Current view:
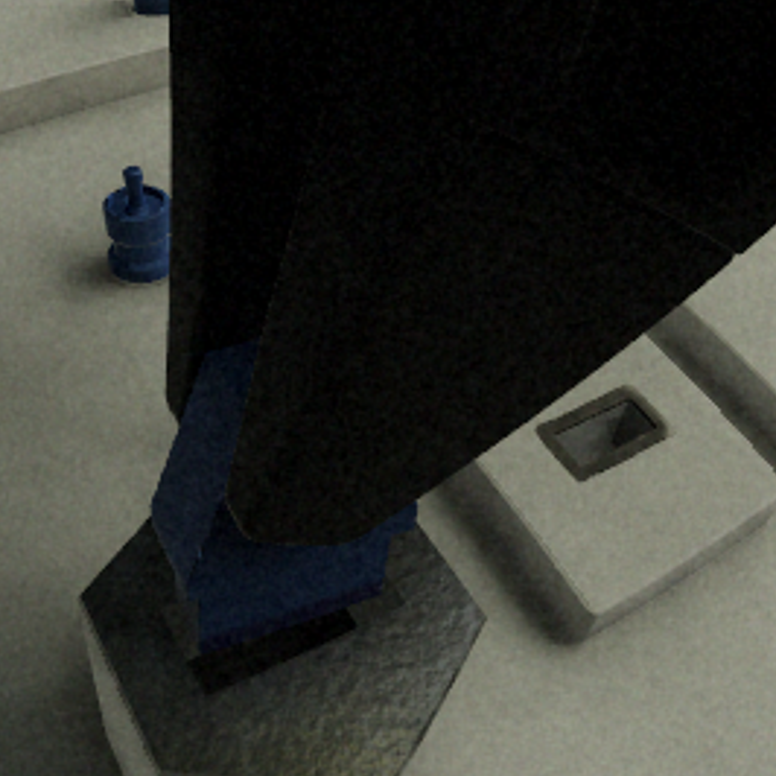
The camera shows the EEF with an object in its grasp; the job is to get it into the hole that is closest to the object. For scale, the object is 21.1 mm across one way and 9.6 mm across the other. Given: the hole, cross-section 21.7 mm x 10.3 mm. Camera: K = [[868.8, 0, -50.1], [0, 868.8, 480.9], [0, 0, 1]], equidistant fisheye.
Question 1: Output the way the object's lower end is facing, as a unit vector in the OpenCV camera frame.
[0.23, 0.75, 0.62]
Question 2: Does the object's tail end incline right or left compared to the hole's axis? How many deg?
left, 3°
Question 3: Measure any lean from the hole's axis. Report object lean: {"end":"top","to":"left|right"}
{"end":"top","to":"left"}
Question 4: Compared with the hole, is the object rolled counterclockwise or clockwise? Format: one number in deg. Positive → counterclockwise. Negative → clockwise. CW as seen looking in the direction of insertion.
-5
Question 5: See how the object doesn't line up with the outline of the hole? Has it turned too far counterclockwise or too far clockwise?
clockwise
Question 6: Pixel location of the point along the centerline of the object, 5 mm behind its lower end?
(282, 562)
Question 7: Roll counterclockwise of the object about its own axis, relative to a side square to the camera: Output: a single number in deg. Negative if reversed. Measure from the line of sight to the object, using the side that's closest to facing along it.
+26
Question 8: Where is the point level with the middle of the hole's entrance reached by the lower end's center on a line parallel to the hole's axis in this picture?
(278, 608)
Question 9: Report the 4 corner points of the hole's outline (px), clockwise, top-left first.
(159, 609), (352, 526), (406, 603), (204, 696)
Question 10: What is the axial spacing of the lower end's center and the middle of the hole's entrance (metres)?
0.0017 m
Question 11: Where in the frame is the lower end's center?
(280, 599)
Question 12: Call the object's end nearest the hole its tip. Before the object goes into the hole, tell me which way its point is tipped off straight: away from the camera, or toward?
Toward
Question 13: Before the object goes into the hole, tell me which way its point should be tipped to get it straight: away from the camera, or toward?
Away
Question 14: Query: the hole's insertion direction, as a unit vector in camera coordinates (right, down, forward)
[0.23, 0.64, 0.73]
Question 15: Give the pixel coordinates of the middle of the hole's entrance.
(284, 607)
